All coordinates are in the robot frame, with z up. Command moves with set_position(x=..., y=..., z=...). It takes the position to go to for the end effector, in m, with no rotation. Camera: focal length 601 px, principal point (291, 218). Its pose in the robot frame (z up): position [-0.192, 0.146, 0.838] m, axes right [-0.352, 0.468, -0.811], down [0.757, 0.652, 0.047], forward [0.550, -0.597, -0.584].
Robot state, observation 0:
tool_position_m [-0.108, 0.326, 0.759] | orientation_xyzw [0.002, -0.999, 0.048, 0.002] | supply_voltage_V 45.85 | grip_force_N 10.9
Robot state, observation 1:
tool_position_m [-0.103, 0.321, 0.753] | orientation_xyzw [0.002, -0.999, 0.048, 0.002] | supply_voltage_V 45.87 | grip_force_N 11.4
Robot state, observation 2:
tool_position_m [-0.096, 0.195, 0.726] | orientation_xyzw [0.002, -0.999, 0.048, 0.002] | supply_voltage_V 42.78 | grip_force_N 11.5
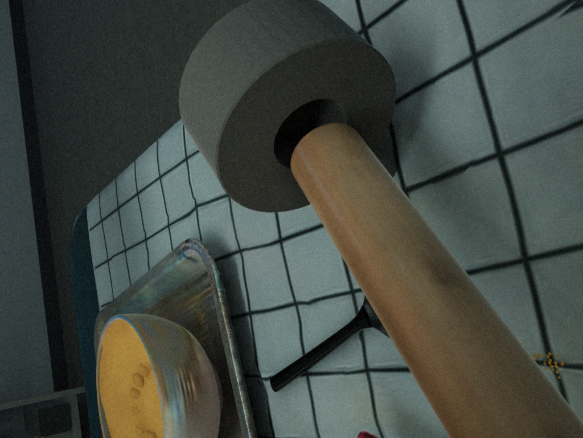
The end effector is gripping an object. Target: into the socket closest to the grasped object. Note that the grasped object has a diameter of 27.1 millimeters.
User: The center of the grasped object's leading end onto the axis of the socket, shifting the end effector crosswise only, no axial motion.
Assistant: set_position(x=-0.099, y=0.195, z=0.729)
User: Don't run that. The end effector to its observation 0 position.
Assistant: set_position(x=-0.108, y=0.326, z=0.759)
